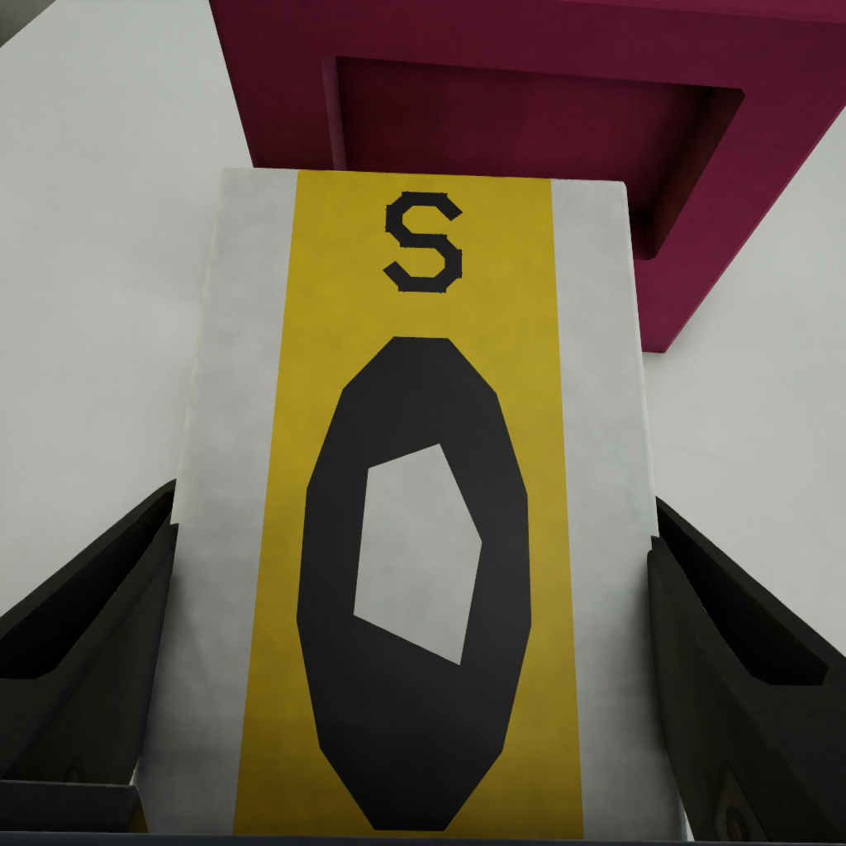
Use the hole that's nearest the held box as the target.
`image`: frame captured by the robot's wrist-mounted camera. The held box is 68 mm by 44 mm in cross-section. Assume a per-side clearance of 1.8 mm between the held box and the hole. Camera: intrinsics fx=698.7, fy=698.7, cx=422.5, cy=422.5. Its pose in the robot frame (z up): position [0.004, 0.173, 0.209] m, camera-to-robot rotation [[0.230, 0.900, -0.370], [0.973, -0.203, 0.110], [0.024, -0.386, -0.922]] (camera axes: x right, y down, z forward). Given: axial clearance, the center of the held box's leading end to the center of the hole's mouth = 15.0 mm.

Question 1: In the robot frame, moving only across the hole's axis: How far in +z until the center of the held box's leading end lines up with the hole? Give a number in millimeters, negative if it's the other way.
5
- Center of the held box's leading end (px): [421, 245]
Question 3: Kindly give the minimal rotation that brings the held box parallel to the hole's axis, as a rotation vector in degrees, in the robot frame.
[-1, -3, -3]
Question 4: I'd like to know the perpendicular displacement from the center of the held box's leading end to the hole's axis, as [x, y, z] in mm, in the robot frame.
[5.1, 16.1, 5.0]
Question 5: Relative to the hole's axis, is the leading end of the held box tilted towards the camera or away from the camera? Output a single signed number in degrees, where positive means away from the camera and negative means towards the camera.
-3
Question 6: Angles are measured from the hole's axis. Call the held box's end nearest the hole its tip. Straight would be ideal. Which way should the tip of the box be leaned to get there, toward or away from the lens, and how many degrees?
Away from the lens, 3°
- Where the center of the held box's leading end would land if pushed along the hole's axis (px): [427, 185]
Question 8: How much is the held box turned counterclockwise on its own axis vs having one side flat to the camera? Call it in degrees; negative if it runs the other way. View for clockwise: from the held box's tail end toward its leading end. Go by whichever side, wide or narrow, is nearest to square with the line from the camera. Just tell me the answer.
-1
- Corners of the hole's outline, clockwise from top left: [320, 54], [749, 89], [653, 260], [342, 235]
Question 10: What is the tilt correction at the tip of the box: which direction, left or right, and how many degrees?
Right, 3°
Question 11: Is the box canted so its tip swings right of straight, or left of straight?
Left
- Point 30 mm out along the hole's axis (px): [508, 303]
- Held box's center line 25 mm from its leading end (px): [418, 361]
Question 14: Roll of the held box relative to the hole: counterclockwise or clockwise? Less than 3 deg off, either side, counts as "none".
none
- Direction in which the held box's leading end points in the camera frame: [0.02, -0.94, 0.34]
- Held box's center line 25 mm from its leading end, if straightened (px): [410, 357]
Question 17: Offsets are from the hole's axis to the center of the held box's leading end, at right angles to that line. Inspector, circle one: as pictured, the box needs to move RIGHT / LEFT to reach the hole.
Right
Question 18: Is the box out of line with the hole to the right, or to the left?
left
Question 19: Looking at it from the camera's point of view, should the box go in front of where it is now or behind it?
front
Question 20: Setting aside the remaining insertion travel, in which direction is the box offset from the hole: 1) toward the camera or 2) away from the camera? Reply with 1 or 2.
2
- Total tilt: 4 deg
